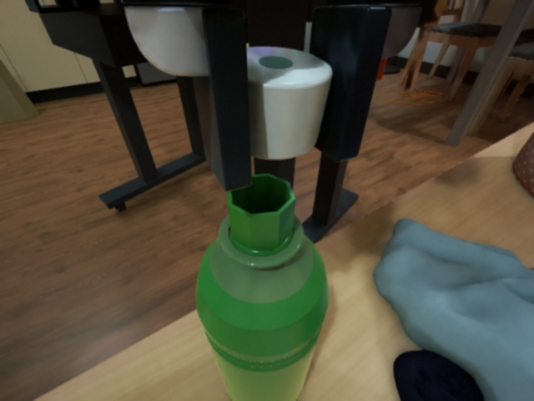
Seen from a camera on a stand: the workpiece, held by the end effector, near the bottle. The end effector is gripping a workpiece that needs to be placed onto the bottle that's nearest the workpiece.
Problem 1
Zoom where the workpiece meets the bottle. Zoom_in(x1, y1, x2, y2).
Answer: zoom_in(160, 50, 390, 280)
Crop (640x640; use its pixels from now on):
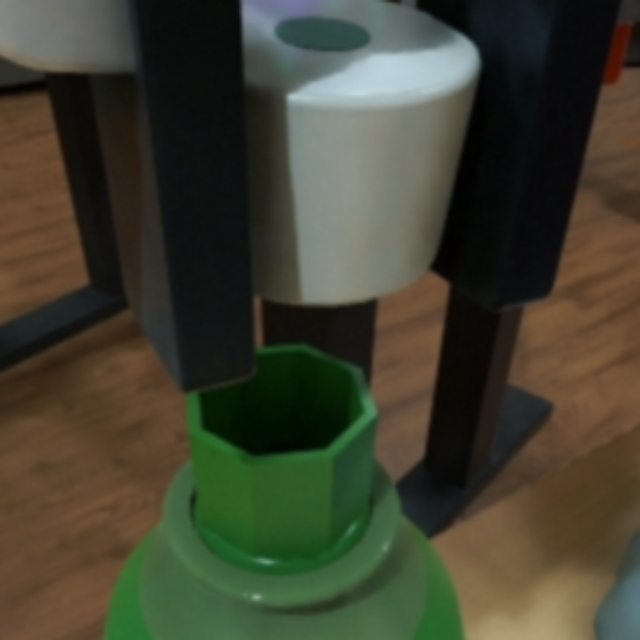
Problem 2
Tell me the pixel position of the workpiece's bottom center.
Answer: x=306, y=230
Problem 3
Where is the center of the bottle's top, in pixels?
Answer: x=279, y=398
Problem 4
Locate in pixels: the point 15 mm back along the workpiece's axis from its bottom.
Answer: x=317, y=95
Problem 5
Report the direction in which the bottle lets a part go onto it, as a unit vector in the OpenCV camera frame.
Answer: [0.00, 0.76, 0.65]
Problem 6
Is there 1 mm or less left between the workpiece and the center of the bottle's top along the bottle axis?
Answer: No
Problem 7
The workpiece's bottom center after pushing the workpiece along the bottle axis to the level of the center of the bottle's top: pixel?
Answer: x=305, y=368
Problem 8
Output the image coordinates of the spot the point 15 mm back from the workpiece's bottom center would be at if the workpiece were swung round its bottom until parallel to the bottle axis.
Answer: x=307, y=90
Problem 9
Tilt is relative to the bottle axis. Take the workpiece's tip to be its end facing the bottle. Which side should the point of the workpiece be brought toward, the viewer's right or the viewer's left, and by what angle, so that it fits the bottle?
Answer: The viewer's right, 4°
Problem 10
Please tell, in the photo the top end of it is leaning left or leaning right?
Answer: right
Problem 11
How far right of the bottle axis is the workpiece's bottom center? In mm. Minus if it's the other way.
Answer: +3.4
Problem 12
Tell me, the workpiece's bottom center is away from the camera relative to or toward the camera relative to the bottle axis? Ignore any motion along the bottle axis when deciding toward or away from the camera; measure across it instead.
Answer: Away
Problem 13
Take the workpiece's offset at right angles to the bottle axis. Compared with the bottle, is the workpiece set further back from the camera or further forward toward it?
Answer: Further back
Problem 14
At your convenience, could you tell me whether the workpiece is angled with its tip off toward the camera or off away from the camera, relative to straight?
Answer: Away
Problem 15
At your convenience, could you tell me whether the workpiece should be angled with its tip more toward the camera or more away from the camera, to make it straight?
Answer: Toward
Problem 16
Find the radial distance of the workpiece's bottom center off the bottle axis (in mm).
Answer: 7.2
